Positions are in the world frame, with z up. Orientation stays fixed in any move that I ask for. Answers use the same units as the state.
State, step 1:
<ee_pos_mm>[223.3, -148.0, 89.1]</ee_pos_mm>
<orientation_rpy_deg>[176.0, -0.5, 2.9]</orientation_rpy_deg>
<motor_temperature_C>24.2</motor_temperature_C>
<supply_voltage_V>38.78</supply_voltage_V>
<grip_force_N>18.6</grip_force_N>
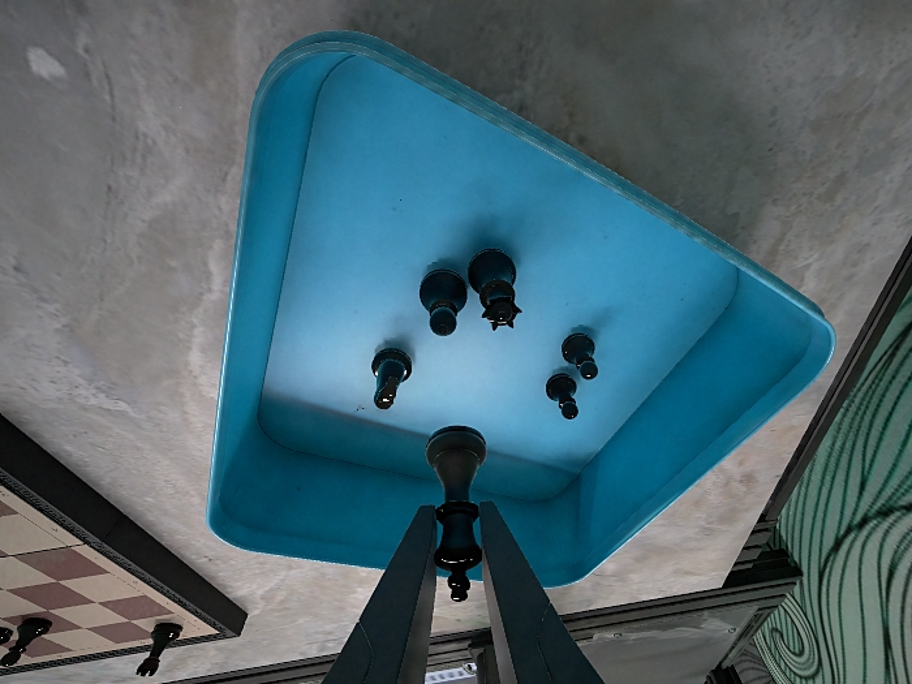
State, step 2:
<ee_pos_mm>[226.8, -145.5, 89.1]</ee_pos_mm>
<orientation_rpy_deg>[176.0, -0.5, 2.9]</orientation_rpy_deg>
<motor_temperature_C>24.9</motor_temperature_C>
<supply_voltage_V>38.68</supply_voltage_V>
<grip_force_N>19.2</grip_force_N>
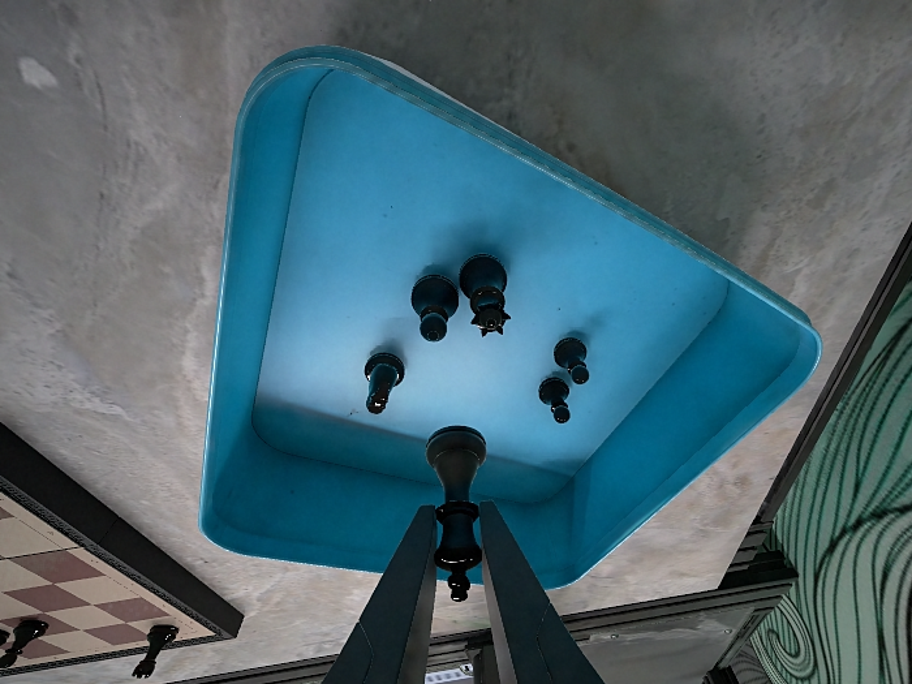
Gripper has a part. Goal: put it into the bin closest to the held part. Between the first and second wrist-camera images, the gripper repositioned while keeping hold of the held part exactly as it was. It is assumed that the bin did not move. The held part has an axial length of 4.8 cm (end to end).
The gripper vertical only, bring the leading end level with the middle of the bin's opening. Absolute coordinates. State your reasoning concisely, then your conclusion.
Now at [226.8, -145.5, 89.1]
Move by [0.0, 0.0, -3.5]
x: 226.8 + 0.0 = 226.8
y: -145.5 + 0.0 = -145.5
z: 89.1 - 3.5 = 85.6
Final answer: [226.8, -145.5, 85.6]
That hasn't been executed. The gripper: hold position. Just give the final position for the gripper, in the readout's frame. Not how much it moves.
[226.8, -145.5, 89.1]
